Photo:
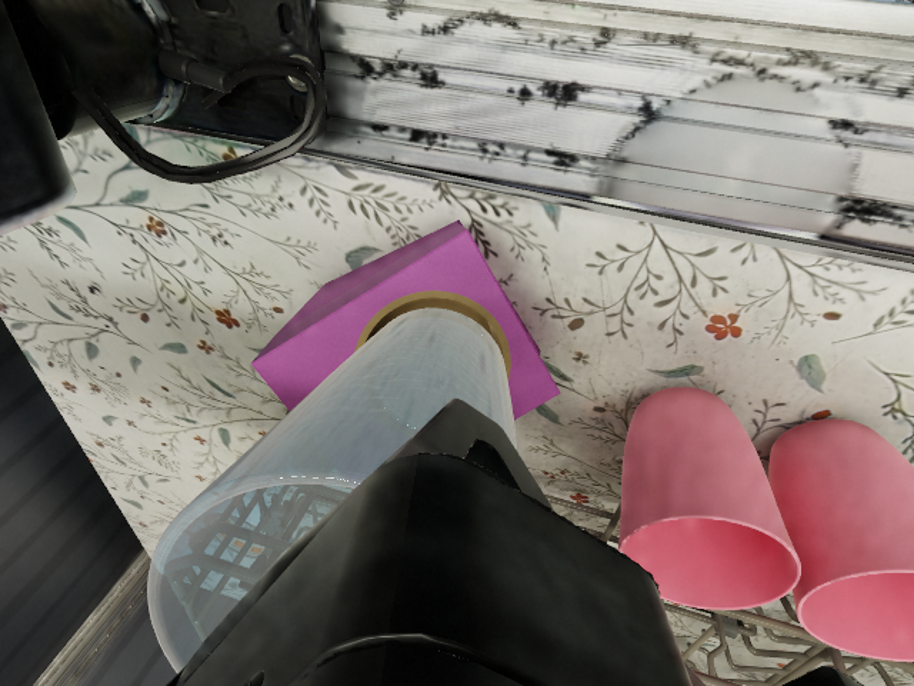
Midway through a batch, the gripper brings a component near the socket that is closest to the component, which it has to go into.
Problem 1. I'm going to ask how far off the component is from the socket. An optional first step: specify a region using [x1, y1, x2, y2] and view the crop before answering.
[280, 230, 530, 480]
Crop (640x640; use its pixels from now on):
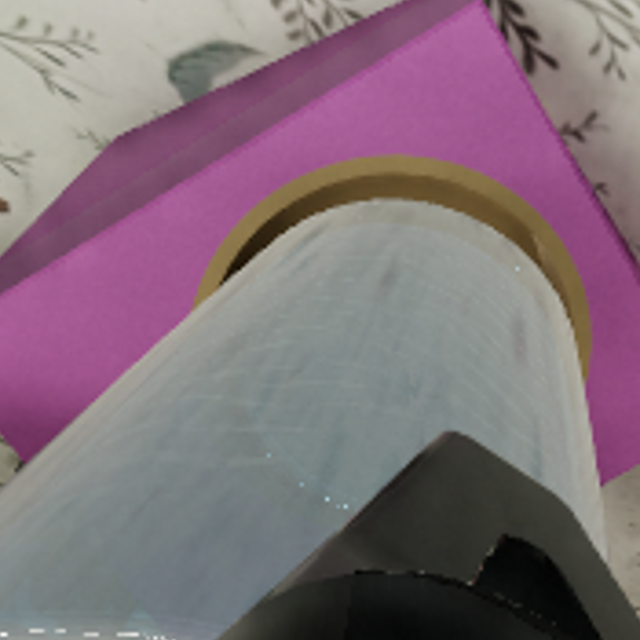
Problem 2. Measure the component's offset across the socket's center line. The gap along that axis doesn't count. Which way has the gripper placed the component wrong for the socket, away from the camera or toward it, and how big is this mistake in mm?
Toward the camera, 2.7 mm.
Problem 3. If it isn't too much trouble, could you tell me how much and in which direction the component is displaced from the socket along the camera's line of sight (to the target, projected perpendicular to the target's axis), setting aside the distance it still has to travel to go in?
2.7 mm toward the camera
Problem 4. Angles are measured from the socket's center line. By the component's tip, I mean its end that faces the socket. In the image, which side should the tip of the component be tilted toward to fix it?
Left
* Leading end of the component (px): [399, 368]
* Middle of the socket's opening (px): [393, 353]
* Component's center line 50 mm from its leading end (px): [350, 504]
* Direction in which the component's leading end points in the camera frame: [0.10, -0.34, 0.93]
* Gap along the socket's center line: 14.9 mm
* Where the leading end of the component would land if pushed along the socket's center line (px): [394, 340]
